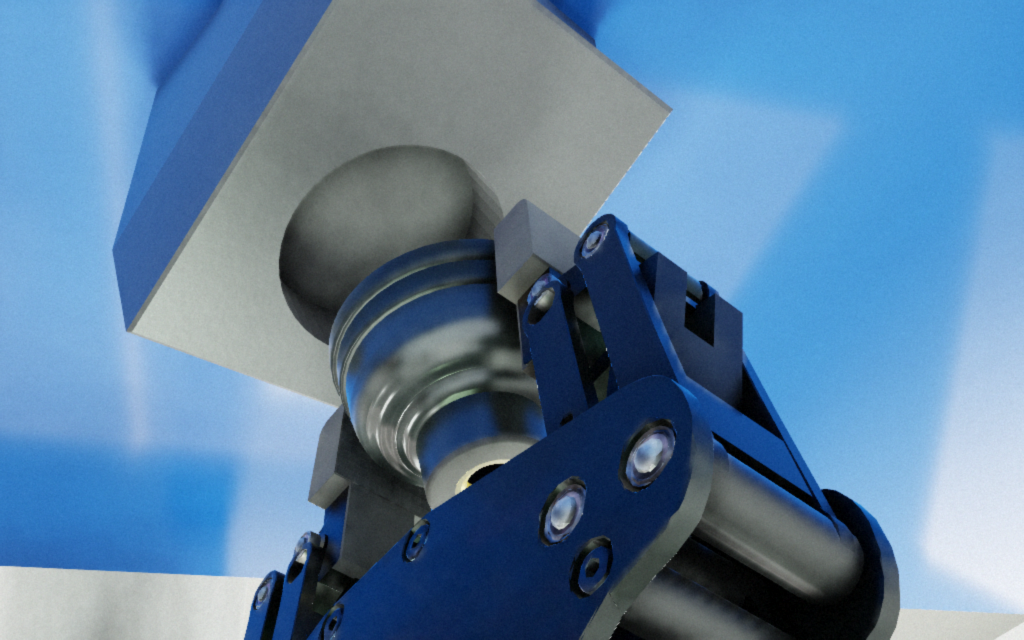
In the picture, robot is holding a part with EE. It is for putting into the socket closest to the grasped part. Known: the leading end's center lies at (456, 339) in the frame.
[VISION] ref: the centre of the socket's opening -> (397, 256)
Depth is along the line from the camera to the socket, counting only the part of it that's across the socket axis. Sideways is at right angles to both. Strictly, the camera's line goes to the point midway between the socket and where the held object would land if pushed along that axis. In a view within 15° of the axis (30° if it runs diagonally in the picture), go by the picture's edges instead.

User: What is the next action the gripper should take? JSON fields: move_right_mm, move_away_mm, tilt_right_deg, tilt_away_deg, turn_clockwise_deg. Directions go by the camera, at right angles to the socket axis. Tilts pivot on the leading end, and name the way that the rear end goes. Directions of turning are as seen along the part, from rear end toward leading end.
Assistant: {"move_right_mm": -0.5, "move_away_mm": 0.6, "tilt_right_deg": 13, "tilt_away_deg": -2, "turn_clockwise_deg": 0}
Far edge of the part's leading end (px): (506, 410)
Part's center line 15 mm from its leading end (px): (473, 404)
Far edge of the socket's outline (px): (448, 332)
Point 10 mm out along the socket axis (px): (414, 281)
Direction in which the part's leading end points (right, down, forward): [-0.22, -0.65, 0.73]
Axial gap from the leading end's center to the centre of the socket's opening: 31.2 mm
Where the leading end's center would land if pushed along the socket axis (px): (398, 252)
